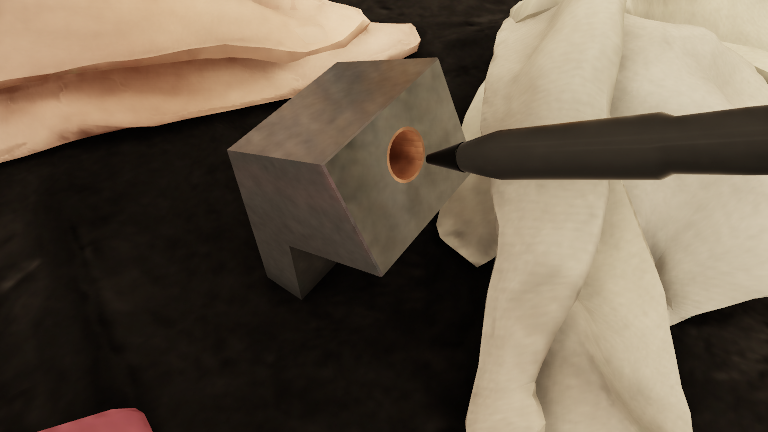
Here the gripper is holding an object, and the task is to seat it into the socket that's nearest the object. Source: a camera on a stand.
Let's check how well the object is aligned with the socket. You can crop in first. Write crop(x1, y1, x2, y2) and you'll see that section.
crop(330, 10, 610, 290)
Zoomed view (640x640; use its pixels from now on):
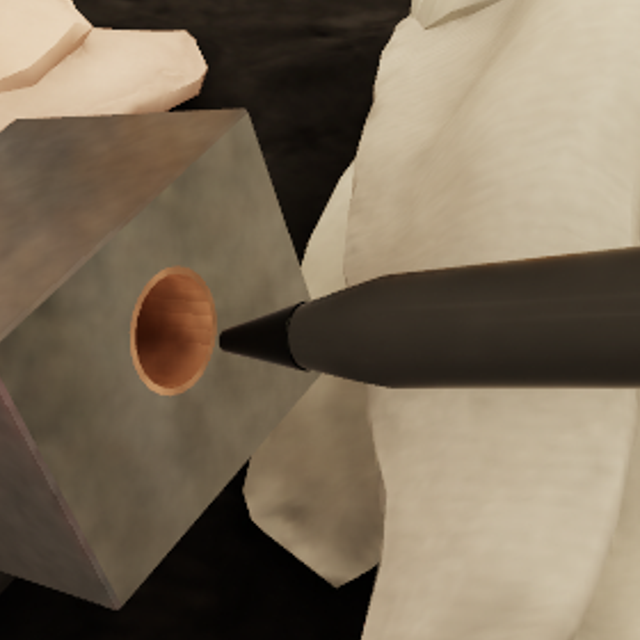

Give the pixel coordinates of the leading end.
[225, 341]

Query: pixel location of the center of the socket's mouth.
[174, 331]

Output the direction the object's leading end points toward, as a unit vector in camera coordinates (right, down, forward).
[-0.71, -0.03, 0.70]

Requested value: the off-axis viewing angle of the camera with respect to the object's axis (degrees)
50

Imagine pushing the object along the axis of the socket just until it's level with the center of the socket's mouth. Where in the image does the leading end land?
[162, 333]

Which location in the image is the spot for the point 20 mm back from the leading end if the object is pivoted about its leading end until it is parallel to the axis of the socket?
[401, 362]

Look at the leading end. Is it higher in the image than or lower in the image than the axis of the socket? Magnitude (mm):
0 mm

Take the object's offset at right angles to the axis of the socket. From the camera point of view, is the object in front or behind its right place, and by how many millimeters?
In front, 2 mm

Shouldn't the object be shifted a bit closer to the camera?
No
